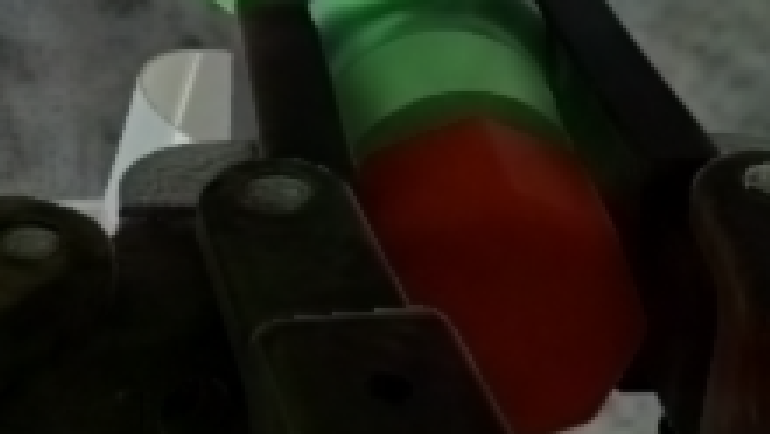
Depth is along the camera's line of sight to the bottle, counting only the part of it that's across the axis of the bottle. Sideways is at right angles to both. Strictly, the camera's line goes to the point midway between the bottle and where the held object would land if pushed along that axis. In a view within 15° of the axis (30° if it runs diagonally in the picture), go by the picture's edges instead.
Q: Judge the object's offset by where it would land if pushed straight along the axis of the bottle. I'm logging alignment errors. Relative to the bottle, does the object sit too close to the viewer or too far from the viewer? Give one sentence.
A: It sits too far from the viewer.

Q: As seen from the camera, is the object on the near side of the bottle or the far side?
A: far

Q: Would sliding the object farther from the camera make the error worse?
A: Yes
